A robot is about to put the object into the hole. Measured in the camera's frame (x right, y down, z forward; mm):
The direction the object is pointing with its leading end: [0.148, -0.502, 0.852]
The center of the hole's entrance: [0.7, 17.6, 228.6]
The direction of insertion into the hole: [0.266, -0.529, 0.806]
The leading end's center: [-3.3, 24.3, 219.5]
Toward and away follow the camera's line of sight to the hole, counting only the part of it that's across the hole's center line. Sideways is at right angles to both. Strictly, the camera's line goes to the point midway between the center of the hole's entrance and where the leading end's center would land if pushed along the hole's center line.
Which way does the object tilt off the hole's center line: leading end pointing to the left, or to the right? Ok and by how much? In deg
left, 6 deg
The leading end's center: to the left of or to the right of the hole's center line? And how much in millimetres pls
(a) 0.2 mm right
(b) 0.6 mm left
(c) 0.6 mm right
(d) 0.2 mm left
b
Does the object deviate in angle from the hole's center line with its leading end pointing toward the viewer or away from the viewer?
away
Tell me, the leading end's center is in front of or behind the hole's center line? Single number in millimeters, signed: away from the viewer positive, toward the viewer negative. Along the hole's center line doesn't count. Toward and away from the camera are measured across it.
0.8
